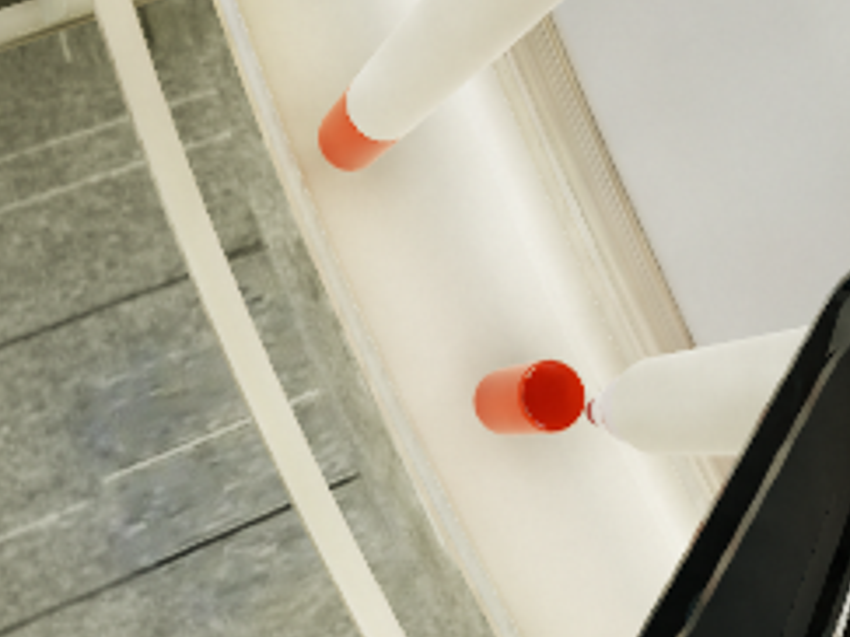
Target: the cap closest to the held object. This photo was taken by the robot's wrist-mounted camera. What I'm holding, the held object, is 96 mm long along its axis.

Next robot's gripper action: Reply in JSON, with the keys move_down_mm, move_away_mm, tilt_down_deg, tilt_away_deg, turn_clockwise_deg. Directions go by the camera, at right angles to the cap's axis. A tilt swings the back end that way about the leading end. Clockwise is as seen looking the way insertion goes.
{"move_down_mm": -2.7, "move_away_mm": 3.6, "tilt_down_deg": 0, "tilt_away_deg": 1, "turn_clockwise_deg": 0}
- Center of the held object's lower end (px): (591, 412)
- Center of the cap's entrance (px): (552, 396)
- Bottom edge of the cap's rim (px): (556, 427)
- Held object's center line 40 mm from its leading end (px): (738, 398)
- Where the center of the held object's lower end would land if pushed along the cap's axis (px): (531, 417)
